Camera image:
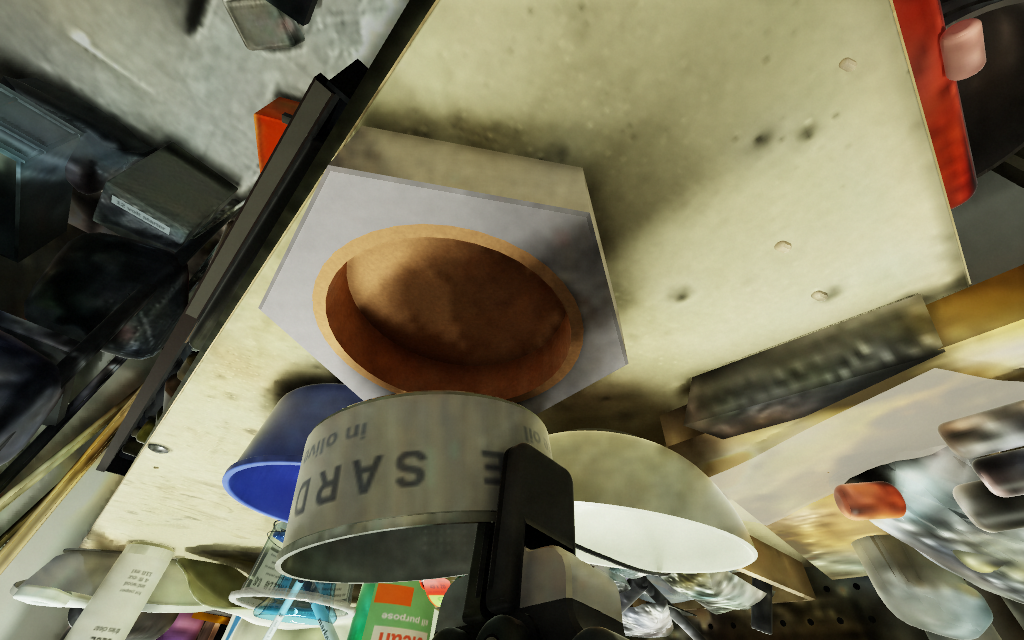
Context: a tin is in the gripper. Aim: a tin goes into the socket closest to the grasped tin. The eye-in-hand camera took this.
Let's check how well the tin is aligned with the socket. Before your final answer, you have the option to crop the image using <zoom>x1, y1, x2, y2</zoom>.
<zoom>180, 50, 770, 640</zoom>
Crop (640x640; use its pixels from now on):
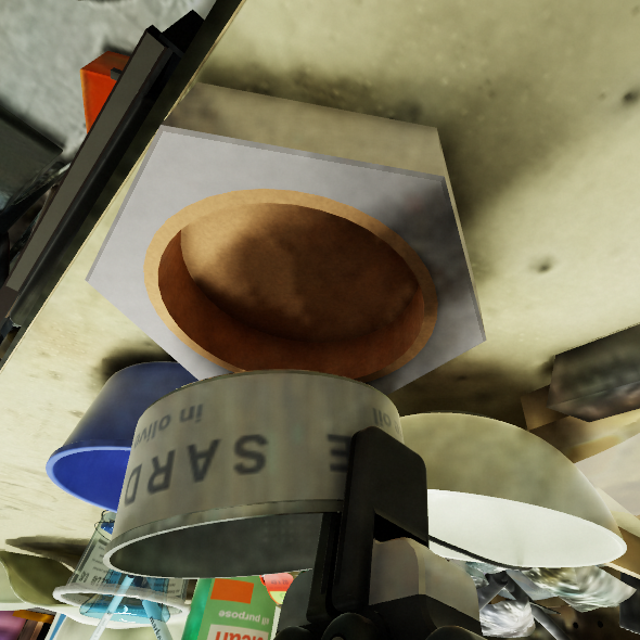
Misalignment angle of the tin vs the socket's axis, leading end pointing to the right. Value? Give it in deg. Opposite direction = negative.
-10
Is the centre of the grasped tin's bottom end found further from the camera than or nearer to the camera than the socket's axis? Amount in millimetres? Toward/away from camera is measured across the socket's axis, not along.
Further, 29.6 mm
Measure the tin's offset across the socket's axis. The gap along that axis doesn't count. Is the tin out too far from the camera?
Yes
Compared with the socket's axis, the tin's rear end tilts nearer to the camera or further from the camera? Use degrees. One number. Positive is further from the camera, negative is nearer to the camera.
2
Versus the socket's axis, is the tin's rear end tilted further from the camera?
Yes
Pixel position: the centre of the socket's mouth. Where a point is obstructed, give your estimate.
(293, 312)
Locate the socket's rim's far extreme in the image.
(279, 380)
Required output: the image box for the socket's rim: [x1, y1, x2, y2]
[157, 204, 424, 382]
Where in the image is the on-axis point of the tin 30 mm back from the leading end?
(273, 531)
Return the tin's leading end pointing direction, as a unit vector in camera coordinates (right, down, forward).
[-0.11, -0.77, 0.63]
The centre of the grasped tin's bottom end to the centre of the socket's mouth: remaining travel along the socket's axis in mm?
25.7 mm
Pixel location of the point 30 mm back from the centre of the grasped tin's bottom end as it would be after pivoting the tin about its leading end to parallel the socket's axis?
(254, 530)
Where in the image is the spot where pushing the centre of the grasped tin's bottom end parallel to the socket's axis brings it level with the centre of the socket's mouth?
(288, 364)
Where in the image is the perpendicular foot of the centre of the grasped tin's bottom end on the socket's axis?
(278, 381)
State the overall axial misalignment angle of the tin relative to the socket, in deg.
10°
